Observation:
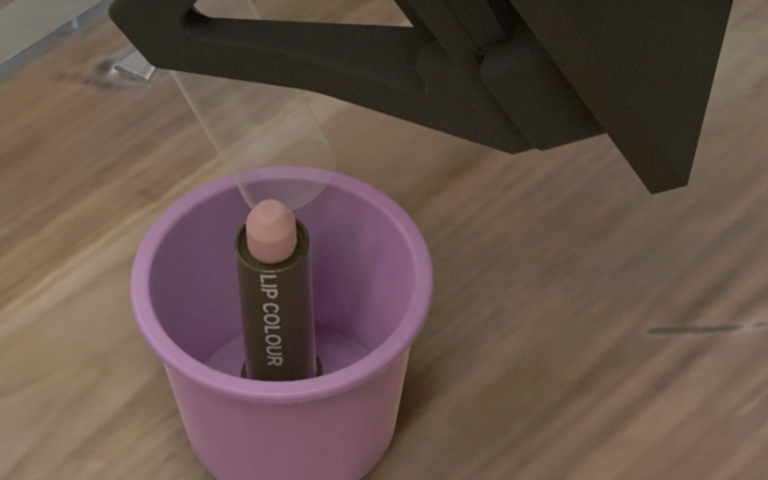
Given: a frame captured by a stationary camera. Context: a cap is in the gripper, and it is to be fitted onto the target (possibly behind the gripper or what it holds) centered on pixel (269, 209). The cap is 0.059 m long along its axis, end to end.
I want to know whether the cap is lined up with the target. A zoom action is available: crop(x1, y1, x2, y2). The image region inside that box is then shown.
crop(100, 40, 380, 320)
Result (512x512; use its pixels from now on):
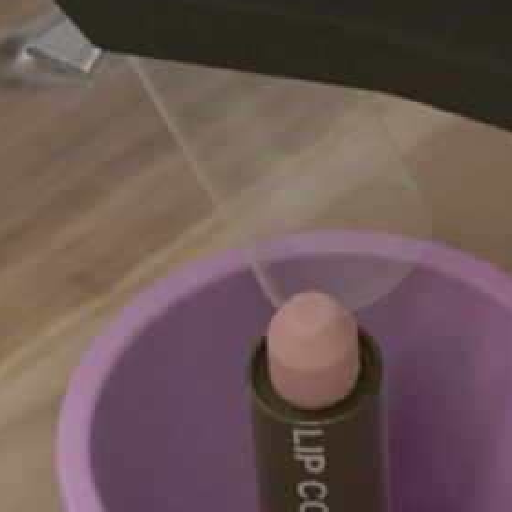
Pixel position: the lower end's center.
x=348, y=250
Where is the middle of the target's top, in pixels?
x=309, y=309
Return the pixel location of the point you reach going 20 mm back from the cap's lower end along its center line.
x=270, y=110
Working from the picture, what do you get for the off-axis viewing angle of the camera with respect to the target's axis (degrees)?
42 deg
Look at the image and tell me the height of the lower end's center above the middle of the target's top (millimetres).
13.2 mm
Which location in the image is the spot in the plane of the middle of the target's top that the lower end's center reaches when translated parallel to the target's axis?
x=352, y=333
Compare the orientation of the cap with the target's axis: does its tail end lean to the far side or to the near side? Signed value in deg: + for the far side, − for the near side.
8
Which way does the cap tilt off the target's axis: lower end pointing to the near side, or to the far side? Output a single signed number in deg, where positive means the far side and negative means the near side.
-8
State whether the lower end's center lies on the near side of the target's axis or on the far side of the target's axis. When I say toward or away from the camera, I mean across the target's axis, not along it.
near side
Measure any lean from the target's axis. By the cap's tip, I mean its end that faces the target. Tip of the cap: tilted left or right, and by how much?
Right by 20°
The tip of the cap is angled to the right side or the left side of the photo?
It is angled to the right side.
